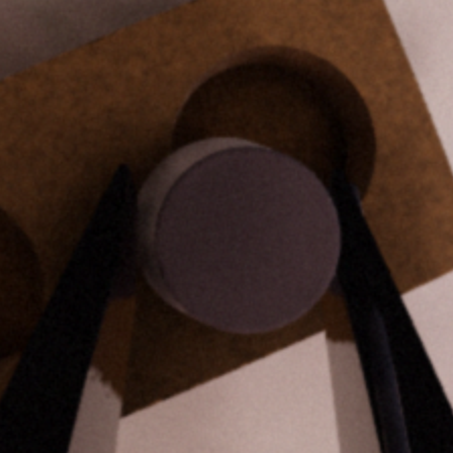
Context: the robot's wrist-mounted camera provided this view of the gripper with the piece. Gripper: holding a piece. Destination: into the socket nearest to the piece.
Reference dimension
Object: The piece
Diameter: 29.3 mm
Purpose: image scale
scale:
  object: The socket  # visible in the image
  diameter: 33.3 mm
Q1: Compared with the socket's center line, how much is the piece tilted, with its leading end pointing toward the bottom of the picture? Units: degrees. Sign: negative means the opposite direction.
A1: 2.1

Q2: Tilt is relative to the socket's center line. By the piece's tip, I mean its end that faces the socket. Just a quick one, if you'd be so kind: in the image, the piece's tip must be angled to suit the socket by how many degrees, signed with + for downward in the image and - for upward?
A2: -2.1°

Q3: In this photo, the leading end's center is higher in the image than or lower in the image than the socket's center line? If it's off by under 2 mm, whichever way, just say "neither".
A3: lower

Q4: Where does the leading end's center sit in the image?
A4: [224, 230]

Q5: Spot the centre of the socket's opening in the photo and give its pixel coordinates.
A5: [275, 148]

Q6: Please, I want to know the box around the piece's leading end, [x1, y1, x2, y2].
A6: [131, 137, 315, 321]

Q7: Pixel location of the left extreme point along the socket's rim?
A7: [170, 148]

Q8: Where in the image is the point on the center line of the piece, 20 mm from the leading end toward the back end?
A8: [236, 235]

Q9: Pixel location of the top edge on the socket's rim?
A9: [275, 45]

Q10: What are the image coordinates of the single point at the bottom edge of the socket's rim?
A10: [275, 252]

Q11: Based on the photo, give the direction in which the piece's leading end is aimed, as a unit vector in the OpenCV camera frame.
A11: [-0.16, 0.00, 0.99]

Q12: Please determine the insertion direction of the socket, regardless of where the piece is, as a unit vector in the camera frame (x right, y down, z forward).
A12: [-0.16, -0.04, 0.99]

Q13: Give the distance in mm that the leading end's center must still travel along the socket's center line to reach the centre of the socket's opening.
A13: Can't tell exactly when looking along the axis: roughly 0 to 4 mm. A side view would settle it.

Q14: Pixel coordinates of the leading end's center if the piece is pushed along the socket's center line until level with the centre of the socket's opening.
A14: [224, 229]

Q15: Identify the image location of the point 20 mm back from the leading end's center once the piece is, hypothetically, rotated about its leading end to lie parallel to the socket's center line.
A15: [235, 240]

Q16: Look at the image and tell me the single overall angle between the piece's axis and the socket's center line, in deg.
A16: 2.1
